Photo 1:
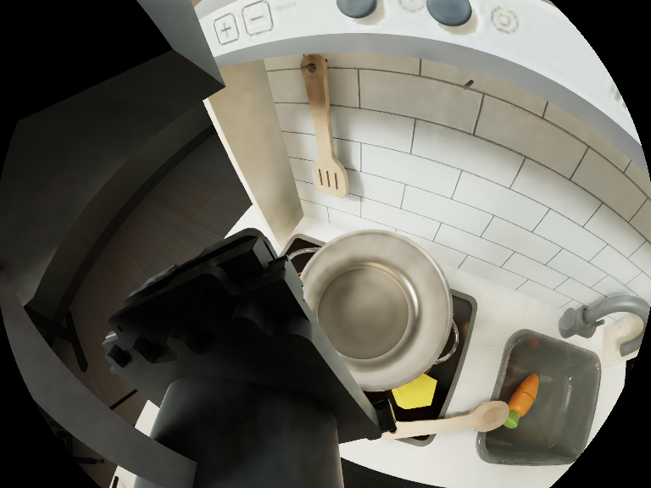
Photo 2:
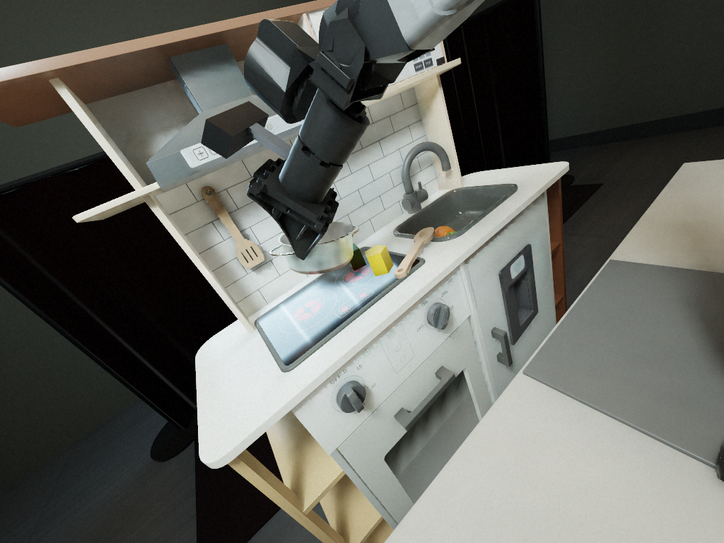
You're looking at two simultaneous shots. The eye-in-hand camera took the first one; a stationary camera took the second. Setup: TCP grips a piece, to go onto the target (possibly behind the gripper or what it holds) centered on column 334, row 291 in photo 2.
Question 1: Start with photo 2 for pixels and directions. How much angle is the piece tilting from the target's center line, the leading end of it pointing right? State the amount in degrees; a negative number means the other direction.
-15

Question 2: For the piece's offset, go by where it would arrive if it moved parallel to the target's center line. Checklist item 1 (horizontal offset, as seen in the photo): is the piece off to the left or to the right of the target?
Right

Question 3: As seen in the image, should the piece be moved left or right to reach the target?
Left

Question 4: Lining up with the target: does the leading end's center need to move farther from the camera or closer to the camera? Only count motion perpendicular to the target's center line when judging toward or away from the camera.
closer

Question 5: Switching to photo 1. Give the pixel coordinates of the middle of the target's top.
(353, 331)

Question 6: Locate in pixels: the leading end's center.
(365, 313)

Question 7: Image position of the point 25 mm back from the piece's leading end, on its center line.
(371, 310)

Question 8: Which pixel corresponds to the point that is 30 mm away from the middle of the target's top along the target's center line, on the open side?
(353, 325)

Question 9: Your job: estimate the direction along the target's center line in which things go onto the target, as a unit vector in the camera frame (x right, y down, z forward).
[0.12, 0.56, 0.82]

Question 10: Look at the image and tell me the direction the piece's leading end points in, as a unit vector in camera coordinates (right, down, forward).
[-0.04, 0.37, 0.93]

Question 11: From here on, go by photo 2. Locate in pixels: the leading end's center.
(322, 261)

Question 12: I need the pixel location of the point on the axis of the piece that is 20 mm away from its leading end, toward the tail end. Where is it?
(319, 251)

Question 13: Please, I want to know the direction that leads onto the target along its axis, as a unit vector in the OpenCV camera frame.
[0.38, 0.81, 0.44]

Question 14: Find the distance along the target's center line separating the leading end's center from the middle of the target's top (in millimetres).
57.1

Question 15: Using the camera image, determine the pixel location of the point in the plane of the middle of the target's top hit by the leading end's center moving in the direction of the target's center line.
(336, 288)

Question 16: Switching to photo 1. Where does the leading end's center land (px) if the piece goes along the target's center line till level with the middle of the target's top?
(363, 327)
